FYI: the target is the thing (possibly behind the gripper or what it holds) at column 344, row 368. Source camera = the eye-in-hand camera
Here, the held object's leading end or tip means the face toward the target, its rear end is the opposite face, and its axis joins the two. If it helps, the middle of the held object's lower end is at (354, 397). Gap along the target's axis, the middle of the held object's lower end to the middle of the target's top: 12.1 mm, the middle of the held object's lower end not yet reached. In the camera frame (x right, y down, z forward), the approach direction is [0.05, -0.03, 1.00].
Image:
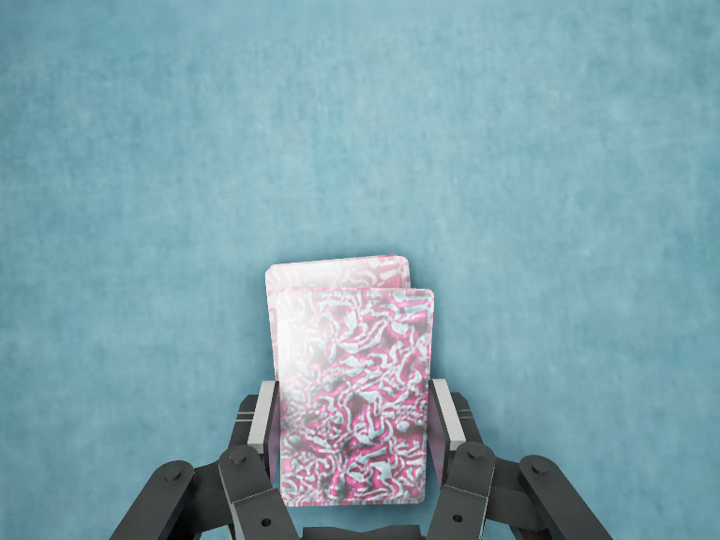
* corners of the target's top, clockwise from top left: (264, 267), (405, 254), (425, 469), (285, 479)
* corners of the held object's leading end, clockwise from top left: (279, 285), (434, 288), (422, 499), (280, 500)
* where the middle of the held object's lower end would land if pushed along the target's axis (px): (356, 389)

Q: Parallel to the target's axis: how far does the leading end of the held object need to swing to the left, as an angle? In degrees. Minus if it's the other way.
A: -6

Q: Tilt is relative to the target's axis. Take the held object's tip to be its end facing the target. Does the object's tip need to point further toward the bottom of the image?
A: Yes

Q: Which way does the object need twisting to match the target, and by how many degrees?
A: Counterclockwise, 7°

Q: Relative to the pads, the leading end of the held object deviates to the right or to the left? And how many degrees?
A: Hard to tell from this view: probably between 8 degrees left and 24 degrees right. I'd look again from closer, or from another side.

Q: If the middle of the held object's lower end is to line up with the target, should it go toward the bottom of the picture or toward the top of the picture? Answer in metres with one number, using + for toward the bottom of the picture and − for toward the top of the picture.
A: -0.0090

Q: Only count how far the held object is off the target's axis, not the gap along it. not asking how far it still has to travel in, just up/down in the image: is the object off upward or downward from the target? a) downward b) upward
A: a
